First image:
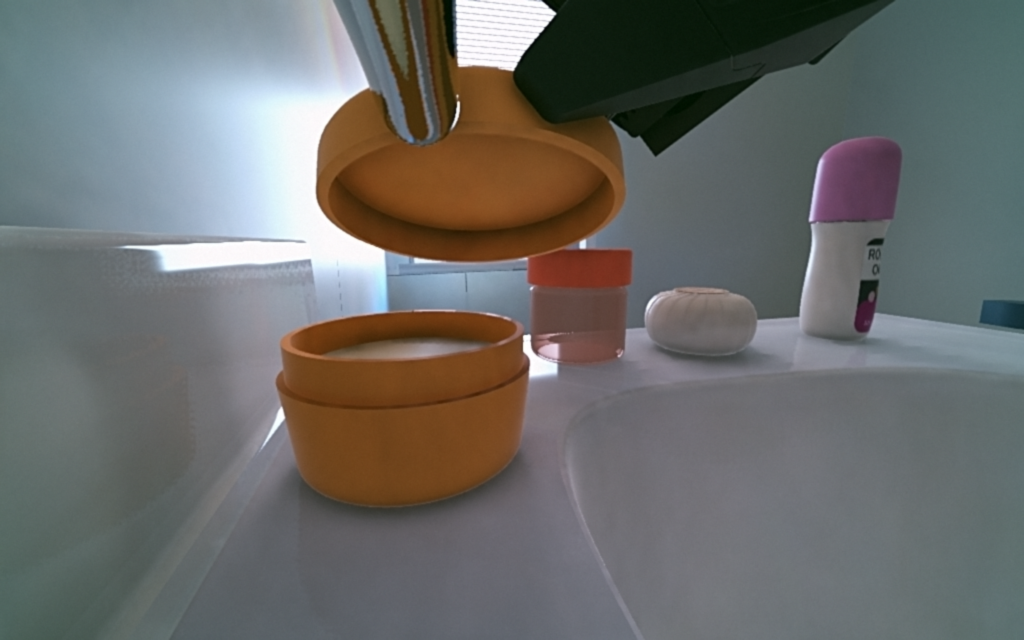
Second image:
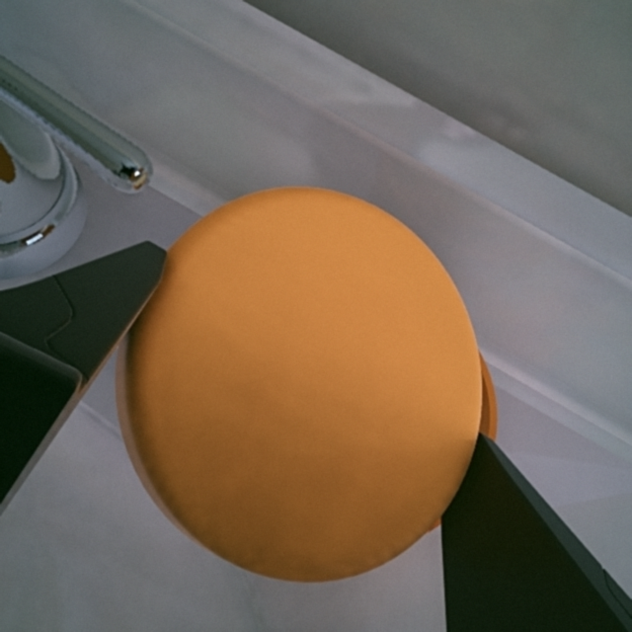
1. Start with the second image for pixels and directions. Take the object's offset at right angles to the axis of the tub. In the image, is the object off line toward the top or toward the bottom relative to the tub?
Toward the bottom
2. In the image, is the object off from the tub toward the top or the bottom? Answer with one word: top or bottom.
bottom
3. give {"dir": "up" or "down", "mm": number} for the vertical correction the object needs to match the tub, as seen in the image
{"dir": "up", "mm": 7.2}
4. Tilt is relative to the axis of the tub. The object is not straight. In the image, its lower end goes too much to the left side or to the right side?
left
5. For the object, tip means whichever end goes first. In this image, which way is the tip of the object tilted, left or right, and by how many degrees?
Left, 16.3 degrees
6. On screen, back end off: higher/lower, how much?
Lower, 12.3°
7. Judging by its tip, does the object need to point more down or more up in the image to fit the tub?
down
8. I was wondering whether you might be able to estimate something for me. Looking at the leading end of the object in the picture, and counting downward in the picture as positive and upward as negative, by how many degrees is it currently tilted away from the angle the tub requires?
-12.3°
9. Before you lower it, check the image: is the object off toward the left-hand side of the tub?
Yes
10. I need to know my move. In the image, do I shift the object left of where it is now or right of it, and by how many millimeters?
Right of it, 22.9 mm
